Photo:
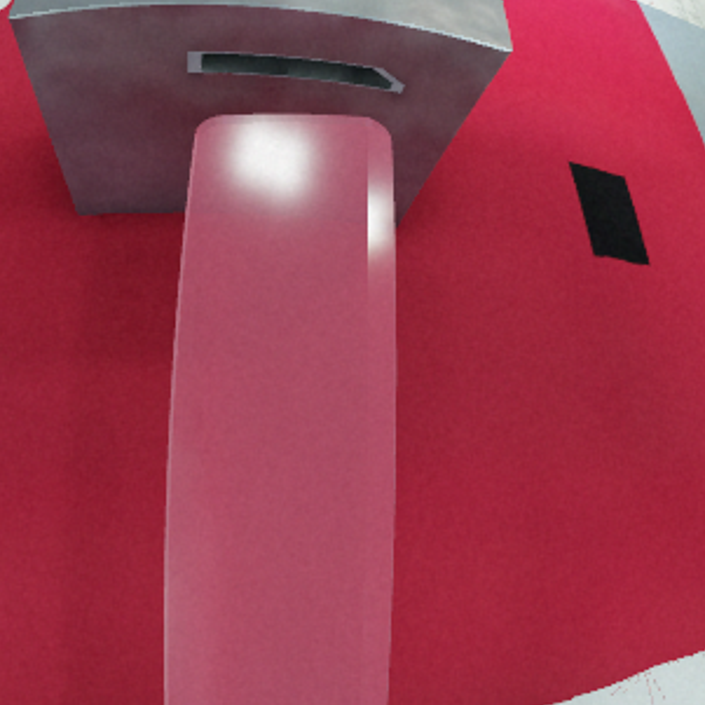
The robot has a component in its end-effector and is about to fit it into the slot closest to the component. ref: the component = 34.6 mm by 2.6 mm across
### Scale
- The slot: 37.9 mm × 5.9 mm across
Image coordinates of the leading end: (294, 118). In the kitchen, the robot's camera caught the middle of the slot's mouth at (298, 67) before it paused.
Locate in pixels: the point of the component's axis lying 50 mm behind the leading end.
(285, 349)
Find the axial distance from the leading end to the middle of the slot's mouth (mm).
18.3 mm
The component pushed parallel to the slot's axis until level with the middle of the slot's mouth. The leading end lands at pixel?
(297, 57)
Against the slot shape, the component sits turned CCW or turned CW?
CCW
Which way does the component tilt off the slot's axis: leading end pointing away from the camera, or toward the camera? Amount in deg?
Away, 1 degree
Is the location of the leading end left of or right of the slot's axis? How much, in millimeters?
Left, 0.4 mm
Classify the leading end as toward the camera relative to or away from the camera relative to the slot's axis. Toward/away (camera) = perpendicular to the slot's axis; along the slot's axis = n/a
Toward
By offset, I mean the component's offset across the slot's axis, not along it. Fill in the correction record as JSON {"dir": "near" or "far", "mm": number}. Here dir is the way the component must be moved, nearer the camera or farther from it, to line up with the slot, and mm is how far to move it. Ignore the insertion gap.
{"dir": "far", "mm": 3.2}
